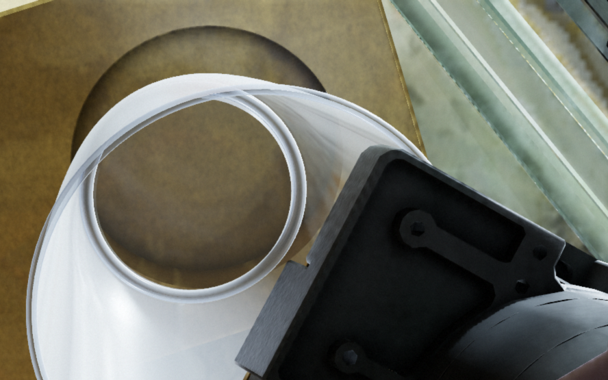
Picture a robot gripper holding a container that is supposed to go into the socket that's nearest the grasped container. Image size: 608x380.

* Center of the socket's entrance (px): (207, 159)
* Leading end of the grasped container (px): (192, 191)
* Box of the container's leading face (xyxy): [77, 78, 306, 302]
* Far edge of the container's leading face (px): (223, 297)
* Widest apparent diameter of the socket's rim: 273 px
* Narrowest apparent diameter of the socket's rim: 260 px
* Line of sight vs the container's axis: 14.4 degrees
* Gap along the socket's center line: 3.1 mm
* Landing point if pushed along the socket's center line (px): (191, 187)
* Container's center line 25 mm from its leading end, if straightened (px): (201, 225)

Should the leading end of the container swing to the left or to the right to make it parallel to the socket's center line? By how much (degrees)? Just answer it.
Right, 3.3 degrees

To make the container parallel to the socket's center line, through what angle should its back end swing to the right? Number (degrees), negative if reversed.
-3.3

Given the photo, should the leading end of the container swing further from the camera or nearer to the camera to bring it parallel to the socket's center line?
Nearer

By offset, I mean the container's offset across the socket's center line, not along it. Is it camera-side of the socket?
No.
